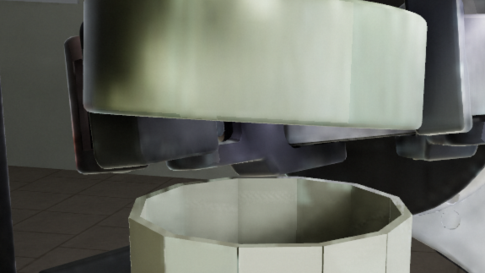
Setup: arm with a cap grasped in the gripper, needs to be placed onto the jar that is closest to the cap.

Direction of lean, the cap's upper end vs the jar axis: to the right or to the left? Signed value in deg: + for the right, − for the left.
2
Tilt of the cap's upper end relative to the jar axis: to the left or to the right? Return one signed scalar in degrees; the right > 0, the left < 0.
2
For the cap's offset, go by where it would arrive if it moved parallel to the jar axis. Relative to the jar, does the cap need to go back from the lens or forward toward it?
Back from the lens, 1.0 mm.
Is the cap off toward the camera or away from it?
toward
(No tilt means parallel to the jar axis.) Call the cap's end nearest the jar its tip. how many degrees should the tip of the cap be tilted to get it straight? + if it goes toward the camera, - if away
-9°
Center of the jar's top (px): (271, 206)
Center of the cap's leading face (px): (256, 121)
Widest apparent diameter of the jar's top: 279 px
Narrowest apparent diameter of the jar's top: 72 px
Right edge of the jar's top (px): (409, 206)
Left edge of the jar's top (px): (127, 205)
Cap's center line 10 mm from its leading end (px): (259, 44)
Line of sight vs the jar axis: 75°
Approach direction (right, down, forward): [-0.04, 0.96, 0.28]
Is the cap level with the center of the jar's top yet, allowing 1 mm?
No
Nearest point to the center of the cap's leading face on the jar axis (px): (272, 120)
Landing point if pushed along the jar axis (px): (256, 208)
